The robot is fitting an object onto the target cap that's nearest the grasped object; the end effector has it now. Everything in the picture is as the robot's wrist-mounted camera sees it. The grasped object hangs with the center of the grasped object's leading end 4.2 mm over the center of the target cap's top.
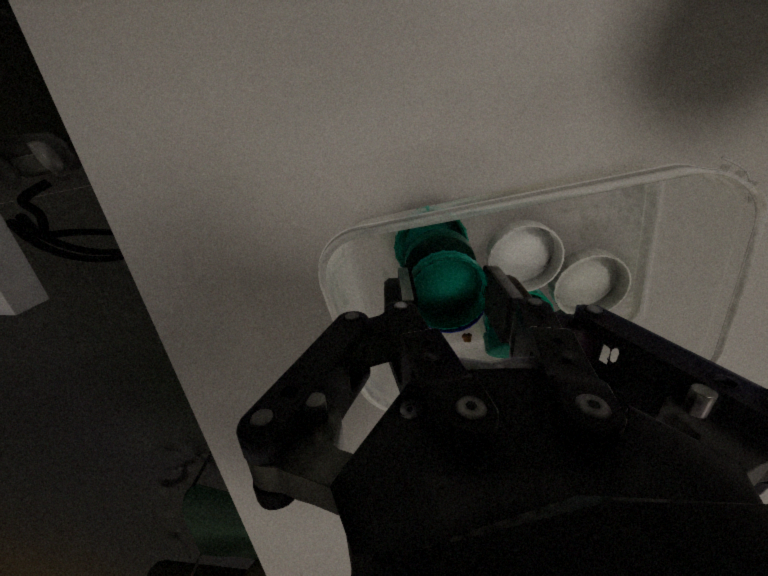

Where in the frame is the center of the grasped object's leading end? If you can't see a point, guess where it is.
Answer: (444, 284)
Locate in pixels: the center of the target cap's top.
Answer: (440, 269)
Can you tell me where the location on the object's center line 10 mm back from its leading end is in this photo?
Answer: (447, 293)
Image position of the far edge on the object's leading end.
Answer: (450, 316)
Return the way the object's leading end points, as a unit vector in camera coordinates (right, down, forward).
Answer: [0.00, -0.45, 0.89]
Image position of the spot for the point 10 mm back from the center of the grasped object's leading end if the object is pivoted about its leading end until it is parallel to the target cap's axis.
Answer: (446, 294)
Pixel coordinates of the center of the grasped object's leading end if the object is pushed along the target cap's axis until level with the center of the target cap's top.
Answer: (443, 281)
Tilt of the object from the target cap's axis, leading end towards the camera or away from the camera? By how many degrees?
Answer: 0 deg
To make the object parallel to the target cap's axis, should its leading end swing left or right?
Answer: right
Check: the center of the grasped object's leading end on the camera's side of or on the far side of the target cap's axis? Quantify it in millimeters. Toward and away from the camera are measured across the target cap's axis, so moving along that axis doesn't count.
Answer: far side, 7.0 mm
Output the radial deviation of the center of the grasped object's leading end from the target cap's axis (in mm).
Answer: 7.0 mm
